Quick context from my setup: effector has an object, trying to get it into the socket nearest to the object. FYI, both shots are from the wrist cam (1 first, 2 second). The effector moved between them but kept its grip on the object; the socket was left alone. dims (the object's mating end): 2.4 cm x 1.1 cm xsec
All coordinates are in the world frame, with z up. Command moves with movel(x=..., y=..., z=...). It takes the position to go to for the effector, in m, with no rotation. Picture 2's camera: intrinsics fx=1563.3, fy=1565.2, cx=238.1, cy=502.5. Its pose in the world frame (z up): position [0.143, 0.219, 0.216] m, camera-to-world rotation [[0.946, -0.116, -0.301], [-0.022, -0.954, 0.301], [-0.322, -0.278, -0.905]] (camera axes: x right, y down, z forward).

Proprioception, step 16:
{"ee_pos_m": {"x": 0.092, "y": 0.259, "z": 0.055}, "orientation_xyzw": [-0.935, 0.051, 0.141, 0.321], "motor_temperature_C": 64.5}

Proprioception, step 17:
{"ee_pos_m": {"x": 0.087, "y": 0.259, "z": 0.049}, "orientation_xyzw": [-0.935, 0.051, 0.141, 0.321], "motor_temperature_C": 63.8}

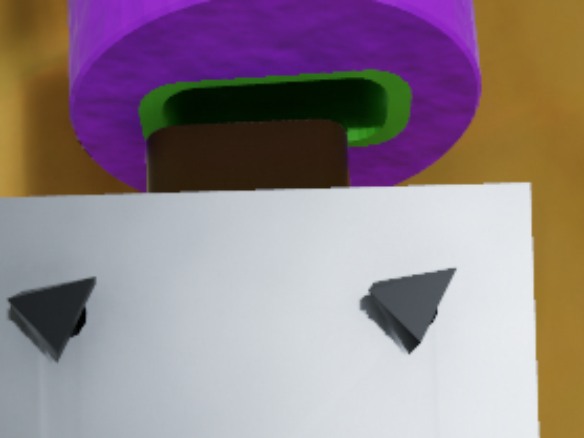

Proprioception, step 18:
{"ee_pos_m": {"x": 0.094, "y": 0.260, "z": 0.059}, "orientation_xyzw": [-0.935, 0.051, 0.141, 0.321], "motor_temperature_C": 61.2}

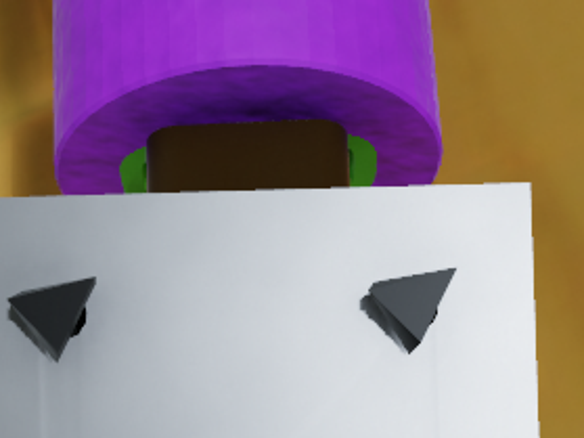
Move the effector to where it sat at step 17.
movel(x=0.087, y=0.259, z=0.049)
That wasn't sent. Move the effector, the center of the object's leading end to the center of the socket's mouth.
movel(x=0.091, y=0.262, z=0.049)
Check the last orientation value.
[-0.935, 0.051, 0.141, 0.321]
